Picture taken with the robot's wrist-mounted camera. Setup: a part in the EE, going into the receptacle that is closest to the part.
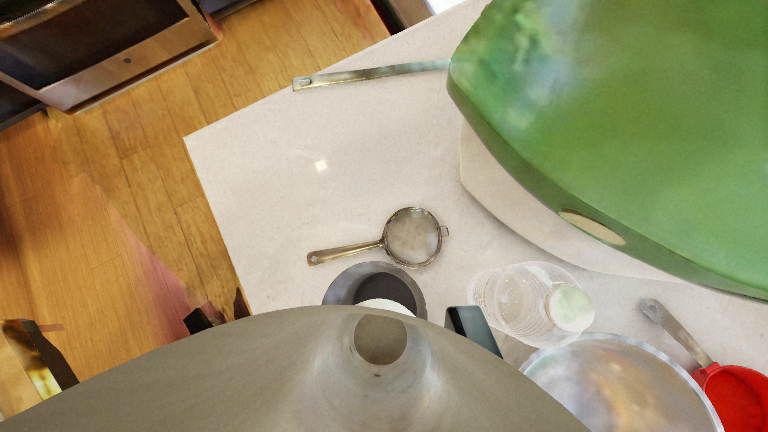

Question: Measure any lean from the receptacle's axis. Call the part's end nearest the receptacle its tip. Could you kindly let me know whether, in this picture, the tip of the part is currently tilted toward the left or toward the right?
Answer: The tip is tilted toward the left.
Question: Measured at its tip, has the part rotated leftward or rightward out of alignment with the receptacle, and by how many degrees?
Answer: Leftward, 3.9°
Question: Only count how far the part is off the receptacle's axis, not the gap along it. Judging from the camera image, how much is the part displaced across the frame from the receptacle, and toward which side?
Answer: 6.2 mm toward the right
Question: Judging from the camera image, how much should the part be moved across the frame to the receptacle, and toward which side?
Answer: 6.2 mm toward the left
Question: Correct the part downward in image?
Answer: No
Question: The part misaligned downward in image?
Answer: Yes
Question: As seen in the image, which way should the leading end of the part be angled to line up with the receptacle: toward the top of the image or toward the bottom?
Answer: top
